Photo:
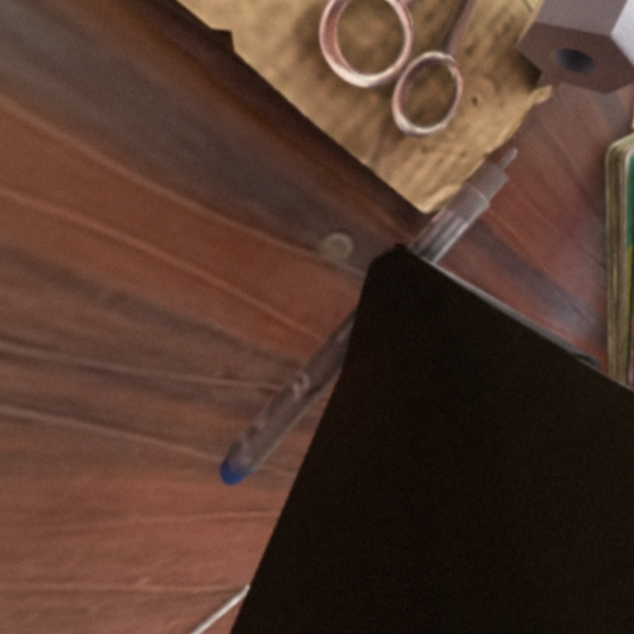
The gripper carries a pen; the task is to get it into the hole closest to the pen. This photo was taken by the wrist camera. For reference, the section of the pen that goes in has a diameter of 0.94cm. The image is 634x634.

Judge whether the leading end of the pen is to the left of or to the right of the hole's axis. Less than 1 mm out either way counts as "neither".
Left
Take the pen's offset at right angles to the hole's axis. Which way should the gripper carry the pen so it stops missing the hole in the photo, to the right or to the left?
It should carry it to the right.
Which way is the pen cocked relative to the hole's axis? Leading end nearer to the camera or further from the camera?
Further
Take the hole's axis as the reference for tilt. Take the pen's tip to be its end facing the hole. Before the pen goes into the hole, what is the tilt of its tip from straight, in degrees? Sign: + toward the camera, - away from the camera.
-5°
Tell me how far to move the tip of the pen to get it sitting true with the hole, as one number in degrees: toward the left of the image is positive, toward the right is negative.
15°
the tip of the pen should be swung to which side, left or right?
left
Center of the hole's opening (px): (574, 61)
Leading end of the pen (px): (515, 149)
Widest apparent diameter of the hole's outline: 47 px
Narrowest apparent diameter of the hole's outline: 21 px
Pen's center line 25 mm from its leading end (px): (457, 214)
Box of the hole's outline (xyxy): [552, 48, 597, 73]
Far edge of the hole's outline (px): (569, 70)
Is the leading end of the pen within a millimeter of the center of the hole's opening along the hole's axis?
No
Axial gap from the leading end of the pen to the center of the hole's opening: 30.4 mm
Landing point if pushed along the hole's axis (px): (561, 56)
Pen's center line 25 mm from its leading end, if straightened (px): (476, 227)
